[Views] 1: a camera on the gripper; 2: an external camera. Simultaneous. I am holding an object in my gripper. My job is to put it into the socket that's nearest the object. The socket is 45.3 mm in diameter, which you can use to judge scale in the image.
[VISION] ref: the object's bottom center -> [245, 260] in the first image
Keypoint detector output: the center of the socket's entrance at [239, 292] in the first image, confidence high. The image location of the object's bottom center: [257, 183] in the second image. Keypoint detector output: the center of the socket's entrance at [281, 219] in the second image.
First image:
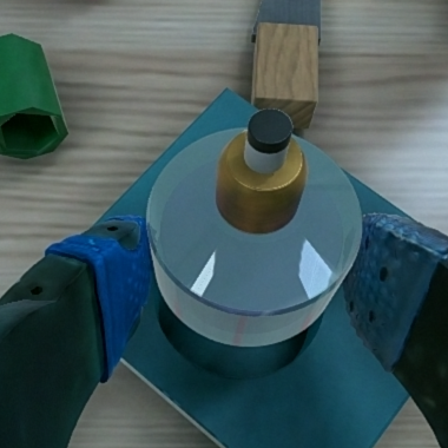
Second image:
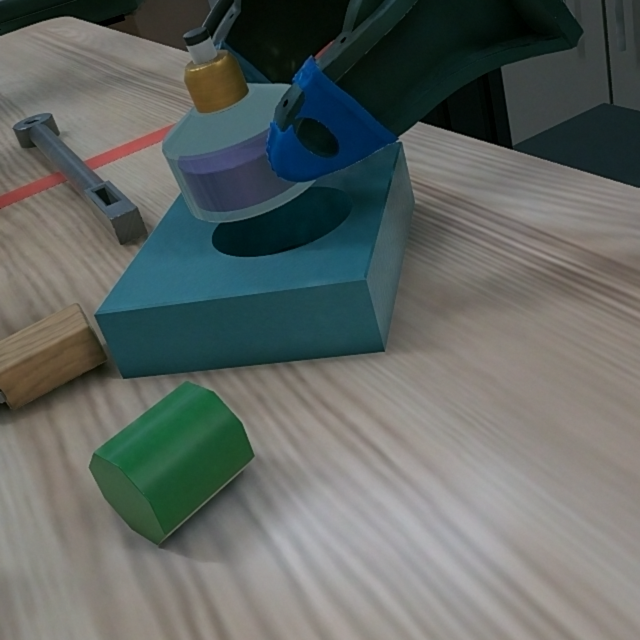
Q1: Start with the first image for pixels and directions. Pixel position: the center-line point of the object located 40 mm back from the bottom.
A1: [264, 156]
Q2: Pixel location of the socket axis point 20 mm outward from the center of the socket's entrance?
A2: [246, 266]
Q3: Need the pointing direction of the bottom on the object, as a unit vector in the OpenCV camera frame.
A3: [0.01, 0.36, 0.93]
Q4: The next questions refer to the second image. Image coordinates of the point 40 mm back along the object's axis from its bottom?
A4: [205, 59]
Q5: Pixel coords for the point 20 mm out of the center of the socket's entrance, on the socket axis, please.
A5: [263, 160]
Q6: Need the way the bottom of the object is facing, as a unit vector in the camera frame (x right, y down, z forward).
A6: [0.32, 0.78, 0.54]
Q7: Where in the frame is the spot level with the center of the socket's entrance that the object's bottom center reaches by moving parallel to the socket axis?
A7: [270, 224]
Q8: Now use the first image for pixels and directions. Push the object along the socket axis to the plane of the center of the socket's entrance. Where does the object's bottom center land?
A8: [240, 278]
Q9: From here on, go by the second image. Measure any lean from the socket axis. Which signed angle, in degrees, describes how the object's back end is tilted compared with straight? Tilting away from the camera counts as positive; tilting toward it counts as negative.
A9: -2°
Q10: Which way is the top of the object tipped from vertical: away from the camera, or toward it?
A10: toward
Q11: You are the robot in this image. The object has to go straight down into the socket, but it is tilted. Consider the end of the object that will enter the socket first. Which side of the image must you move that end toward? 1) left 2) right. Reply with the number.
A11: 1
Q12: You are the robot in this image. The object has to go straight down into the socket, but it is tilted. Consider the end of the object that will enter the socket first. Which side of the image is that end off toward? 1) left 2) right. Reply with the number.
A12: 2
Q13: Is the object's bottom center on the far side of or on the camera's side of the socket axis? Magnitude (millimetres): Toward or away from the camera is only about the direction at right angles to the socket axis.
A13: camera's side, 0.8 mm
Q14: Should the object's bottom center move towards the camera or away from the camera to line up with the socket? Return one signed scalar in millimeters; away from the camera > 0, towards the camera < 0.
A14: +0.8
